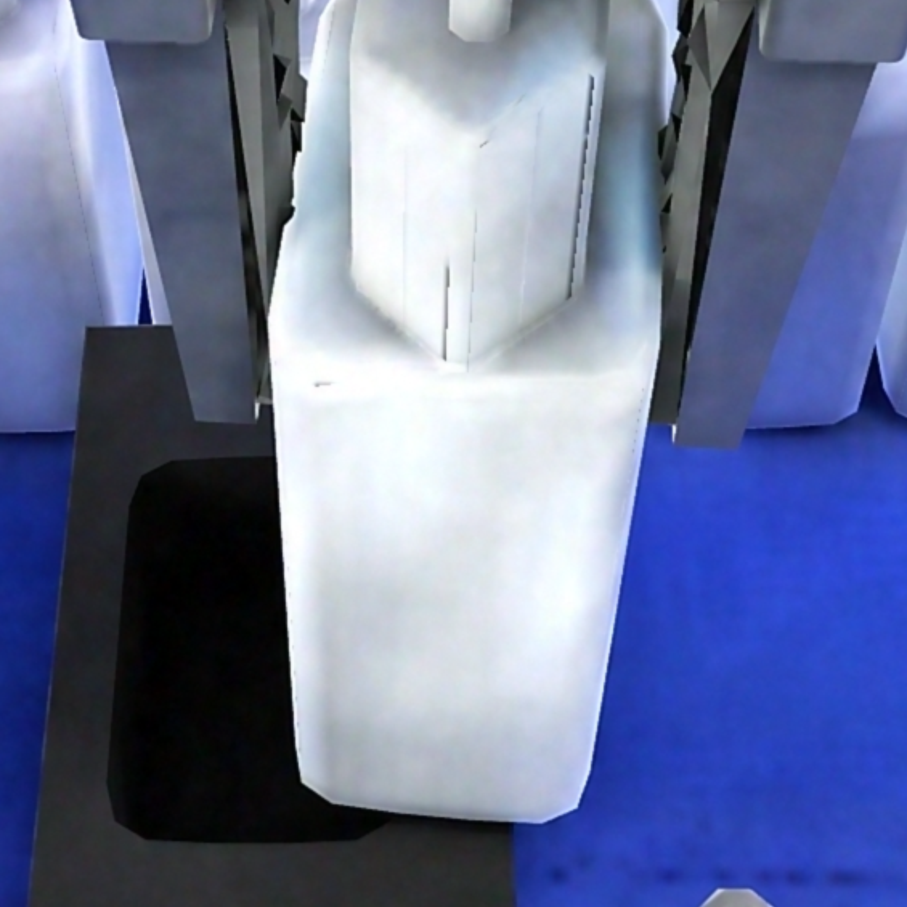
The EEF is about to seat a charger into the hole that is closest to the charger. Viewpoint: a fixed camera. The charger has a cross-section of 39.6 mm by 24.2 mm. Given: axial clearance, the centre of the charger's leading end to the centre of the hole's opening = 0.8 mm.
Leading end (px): (454, 622)
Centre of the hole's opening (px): (258, 637)
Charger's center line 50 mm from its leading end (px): (475, 207)
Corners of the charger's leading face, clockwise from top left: (340, 436), (604, 454), (585, 837), (288, 808)
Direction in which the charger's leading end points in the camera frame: [0.07, 0.57, 0.82]
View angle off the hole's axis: 33°
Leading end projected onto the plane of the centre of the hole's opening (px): (454, 627)
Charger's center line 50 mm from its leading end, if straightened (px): (463, 215)
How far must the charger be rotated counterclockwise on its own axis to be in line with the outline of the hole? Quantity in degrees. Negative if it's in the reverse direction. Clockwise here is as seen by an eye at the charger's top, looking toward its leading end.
6
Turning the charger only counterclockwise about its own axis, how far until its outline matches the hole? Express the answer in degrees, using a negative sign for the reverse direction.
6
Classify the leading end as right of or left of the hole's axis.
Right
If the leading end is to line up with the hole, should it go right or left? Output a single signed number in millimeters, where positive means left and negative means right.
17.1
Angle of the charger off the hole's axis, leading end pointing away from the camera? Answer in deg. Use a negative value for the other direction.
-1
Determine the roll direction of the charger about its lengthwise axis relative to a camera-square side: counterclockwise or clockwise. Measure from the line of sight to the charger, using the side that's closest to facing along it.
Clockwise
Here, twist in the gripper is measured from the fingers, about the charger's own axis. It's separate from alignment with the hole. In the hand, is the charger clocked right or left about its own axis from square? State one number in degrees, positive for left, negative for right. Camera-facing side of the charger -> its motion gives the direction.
1
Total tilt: 1°
